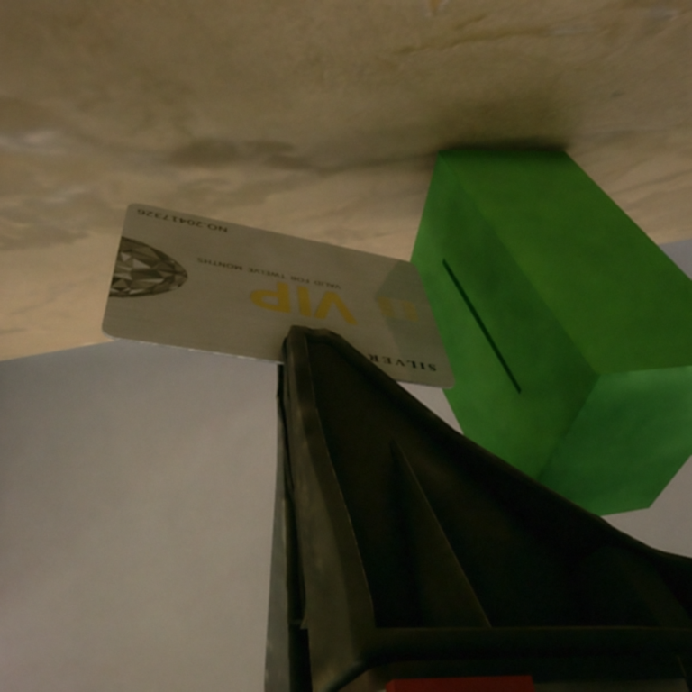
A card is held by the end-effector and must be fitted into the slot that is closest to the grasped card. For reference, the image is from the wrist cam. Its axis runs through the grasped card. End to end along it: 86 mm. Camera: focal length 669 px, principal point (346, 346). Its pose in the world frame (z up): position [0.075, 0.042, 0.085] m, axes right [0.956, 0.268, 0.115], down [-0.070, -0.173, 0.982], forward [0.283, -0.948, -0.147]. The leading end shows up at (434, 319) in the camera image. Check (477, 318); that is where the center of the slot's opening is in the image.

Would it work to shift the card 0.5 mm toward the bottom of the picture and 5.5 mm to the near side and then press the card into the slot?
Not yet. Tilt the card's tail end 13° toward the bottom of the picture, pivoting on its leading end. Then make that move, and push it straight in.
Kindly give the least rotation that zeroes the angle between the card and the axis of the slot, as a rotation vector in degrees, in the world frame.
[0, 12, 4]
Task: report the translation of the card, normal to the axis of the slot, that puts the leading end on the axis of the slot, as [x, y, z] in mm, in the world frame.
[0.0, 5.3, 1.5]
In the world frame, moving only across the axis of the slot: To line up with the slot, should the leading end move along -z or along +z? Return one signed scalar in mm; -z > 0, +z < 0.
-1.5
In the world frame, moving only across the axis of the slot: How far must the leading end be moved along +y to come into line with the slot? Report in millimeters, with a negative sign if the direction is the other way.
+5.3
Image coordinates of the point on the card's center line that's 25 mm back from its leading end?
(350, 304)
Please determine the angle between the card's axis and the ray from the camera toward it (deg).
65
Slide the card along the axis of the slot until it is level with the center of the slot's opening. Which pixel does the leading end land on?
(468, 317)
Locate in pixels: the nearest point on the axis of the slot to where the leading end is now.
(442, 321)
